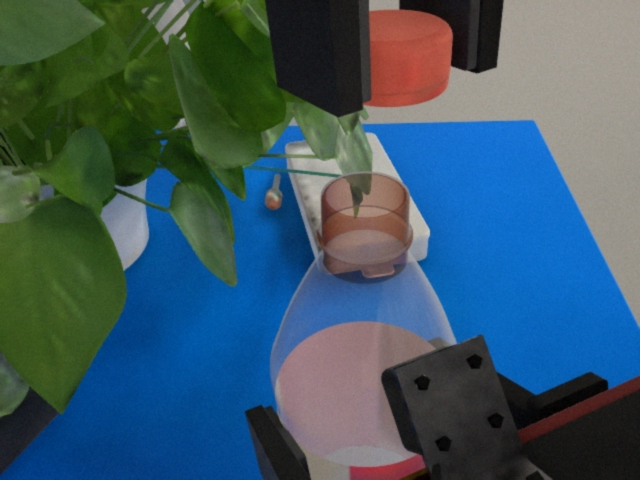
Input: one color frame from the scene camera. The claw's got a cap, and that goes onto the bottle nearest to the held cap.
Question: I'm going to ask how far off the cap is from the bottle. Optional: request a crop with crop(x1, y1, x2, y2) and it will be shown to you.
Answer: crop(200, 0, 550, 350)
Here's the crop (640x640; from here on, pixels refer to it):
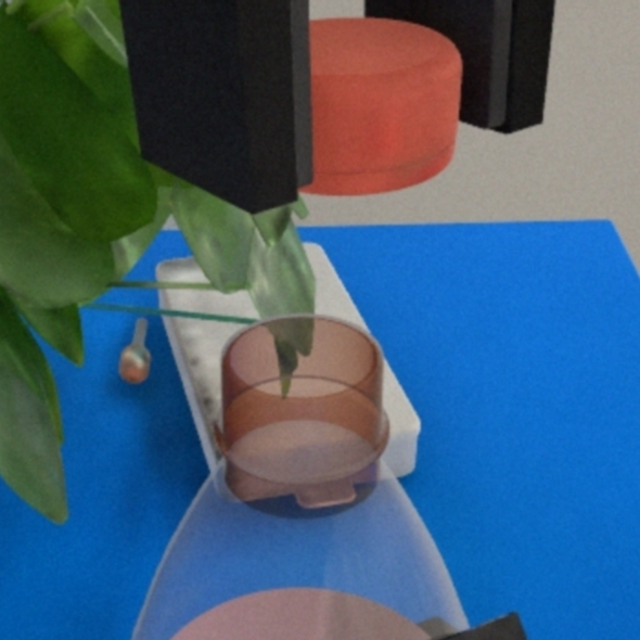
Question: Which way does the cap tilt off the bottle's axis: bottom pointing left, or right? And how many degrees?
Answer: Right, 1 degree
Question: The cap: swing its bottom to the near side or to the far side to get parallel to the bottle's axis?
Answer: Far side
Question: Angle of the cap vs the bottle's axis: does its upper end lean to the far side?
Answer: Yes
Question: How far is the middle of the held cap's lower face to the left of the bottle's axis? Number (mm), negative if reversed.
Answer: -5.8
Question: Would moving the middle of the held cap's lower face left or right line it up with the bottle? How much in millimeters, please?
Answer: Left, 5.8 mm
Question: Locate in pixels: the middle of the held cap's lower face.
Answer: (345,153)
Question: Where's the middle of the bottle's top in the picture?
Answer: (301,355)
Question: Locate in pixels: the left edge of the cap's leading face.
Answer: (239,155)
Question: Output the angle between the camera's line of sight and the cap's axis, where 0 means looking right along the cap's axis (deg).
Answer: 68 degrees
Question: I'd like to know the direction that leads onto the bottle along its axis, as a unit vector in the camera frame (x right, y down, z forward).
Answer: [0.03, 0.79, 0.61]
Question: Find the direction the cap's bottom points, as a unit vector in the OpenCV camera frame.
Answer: [0.05, 0.82, 0.57]
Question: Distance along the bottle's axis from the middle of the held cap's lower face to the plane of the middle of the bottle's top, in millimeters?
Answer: 33.1 mm
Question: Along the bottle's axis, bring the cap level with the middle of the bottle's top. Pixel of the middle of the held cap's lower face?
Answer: (339,353)
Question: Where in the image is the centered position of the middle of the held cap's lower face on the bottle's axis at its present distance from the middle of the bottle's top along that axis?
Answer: (303,155)
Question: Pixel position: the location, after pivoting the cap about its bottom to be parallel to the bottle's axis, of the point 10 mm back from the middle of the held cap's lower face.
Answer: (348,83)
